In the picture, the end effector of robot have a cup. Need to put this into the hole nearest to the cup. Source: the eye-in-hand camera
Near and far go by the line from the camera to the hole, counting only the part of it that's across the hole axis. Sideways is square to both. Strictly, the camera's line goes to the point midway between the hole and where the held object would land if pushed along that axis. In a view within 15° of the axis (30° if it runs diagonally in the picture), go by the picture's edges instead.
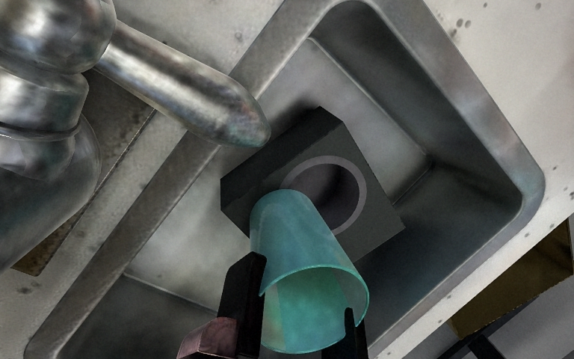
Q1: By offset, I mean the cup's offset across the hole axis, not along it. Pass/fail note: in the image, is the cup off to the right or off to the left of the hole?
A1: Off to the left
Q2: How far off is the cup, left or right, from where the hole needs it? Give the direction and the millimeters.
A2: 25 mm left
